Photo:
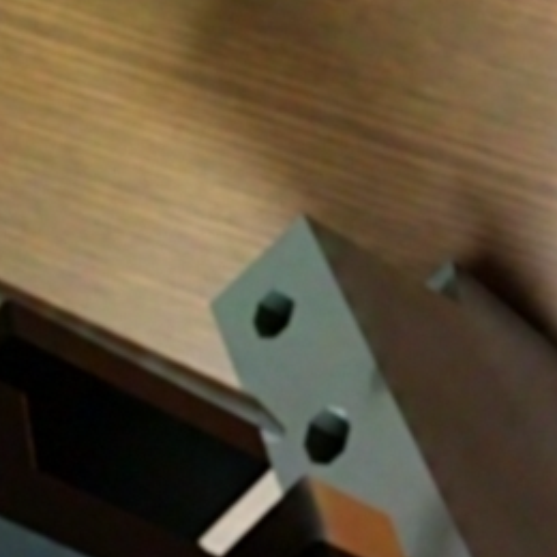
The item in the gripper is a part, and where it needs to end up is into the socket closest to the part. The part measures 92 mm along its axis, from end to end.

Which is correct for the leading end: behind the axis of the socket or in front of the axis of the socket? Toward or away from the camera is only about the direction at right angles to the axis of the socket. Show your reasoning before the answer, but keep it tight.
Leading end at [280, 434], socket at [326, 436]
Gap along the axis ≈ 12.3 mm
Pushed straight in, it lands at [336, 462]
Its miss has a component of 20.2 px toward the viewer
Scale that way ≈ 4.75 px/mm
Offset = 20.2 / 4.75 = 4.3 mm
Final answer: in front
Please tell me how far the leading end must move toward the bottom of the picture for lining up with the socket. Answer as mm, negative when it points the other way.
-2.9
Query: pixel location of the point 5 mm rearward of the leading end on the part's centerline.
[256, 423]
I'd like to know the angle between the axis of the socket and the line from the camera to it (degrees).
47 degrees
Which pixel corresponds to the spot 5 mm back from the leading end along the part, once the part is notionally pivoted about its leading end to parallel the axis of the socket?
[257, 422]
